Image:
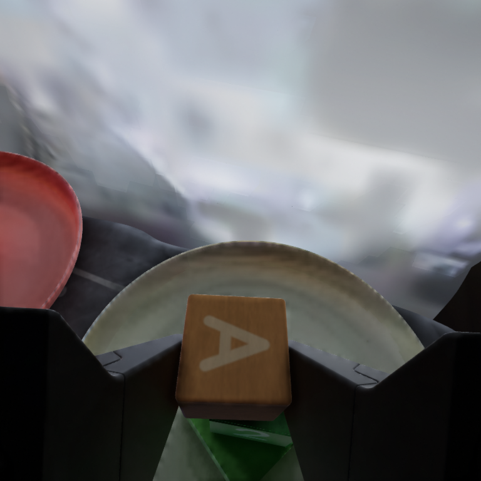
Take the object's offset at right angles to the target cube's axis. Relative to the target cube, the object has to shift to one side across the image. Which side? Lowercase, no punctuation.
right
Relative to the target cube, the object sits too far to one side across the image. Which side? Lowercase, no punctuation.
left
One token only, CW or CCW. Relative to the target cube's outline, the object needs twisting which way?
CW
